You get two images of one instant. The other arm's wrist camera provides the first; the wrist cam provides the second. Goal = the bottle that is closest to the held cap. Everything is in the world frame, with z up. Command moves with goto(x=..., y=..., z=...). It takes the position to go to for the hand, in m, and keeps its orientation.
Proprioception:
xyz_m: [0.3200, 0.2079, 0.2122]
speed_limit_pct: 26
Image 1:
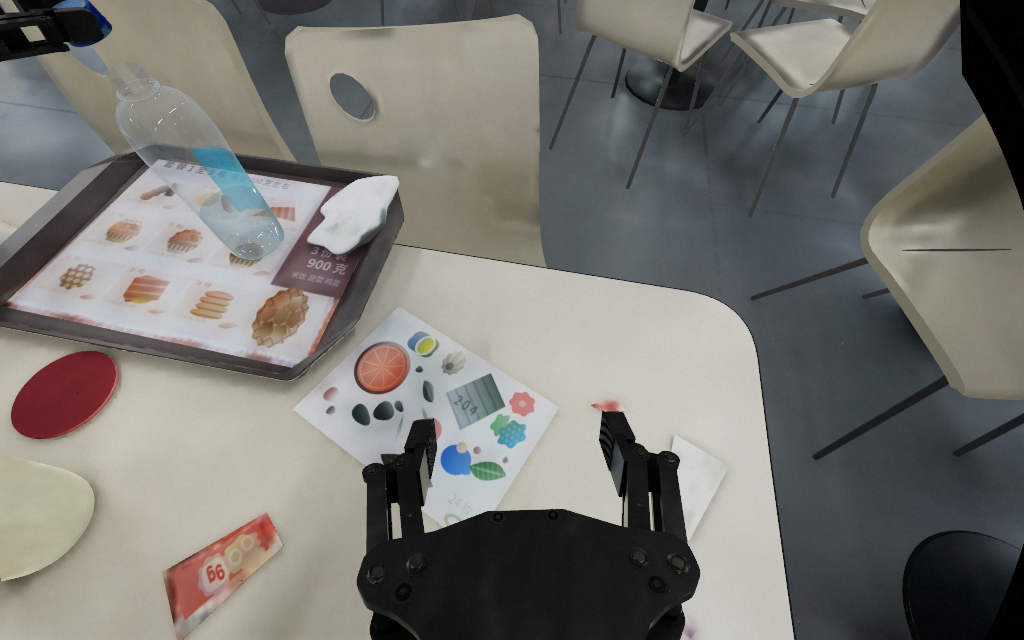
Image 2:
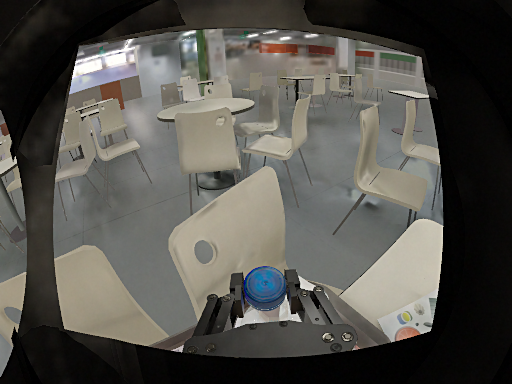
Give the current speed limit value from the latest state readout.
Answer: 26%
